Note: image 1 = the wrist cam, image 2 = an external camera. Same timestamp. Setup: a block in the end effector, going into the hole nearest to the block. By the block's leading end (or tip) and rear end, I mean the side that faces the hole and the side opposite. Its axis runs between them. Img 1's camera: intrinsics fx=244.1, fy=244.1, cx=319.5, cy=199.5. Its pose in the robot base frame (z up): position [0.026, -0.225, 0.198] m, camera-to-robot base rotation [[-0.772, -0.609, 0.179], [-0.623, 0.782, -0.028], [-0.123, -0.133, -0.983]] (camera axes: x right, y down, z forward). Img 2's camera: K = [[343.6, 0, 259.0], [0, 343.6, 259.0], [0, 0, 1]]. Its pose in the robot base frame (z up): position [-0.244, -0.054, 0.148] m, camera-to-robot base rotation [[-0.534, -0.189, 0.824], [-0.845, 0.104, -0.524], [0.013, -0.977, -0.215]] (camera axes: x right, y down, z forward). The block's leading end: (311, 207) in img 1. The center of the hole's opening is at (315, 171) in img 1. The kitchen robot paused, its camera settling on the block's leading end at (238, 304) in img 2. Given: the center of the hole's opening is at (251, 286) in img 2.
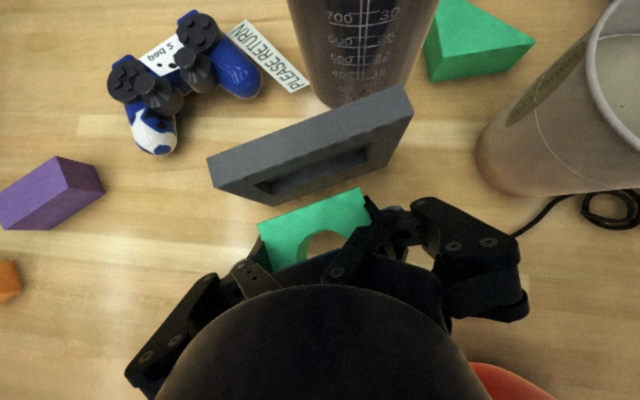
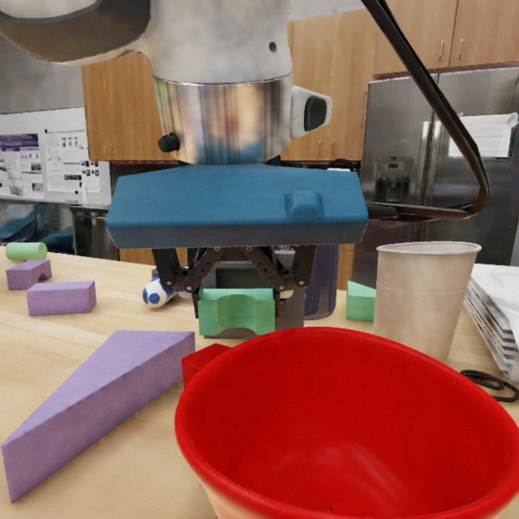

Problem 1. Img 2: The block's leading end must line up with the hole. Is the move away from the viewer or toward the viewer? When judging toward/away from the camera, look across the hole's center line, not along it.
Toward

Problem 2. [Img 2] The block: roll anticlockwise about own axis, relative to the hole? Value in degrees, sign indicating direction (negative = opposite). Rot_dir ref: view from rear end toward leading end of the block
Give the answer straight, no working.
+0.8

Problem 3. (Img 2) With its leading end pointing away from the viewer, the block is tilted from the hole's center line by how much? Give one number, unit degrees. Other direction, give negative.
-0.7

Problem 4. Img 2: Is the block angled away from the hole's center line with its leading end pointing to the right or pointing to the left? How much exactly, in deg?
0.4° left
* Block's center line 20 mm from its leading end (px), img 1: (320, 233)
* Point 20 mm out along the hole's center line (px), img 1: (325, 199)
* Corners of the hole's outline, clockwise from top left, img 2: (215, 268), (286, 268), (285, 304), (216, 303)
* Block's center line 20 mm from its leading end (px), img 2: (237, 311)
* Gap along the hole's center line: 20.3 mm
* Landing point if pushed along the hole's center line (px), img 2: (239, 298)
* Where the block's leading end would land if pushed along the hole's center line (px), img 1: (302, 182)
